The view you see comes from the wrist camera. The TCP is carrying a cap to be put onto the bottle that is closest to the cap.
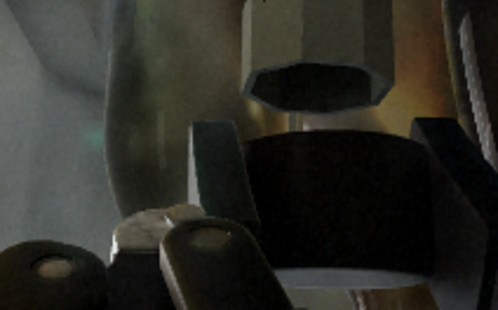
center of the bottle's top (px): (315, 90)
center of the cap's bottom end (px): (330, 151)
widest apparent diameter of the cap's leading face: 198 px
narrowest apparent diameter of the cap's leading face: 43 px
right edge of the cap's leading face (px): (431, 151)
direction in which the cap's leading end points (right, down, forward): [0.03, -0.95, 0.30]
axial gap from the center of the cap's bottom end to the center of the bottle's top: 0.0123 m
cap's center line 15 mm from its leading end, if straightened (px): (331, 245)
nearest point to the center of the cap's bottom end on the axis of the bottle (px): (316, 160)
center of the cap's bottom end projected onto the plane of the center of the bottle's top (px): (329, 79)

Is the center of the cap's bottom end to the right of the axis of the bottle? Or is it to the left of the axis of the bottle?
right

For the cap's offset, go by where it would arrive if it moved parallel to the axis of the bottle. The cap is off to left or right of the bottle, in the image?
Right

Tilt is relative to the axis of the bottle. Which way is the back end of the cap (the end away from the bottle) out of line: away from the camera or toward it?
Away from the camera

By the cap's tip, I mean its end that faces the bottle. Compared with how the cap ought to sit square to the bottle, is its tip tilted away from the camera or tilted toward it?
Toward it

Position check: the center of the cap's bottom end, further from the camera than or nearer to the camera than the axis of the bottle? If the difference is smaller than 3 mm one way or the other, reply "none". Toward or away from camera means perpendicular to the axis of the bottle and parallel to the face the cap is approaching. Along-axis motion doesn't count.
nearer

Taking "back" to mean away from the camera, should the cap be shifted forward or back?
back
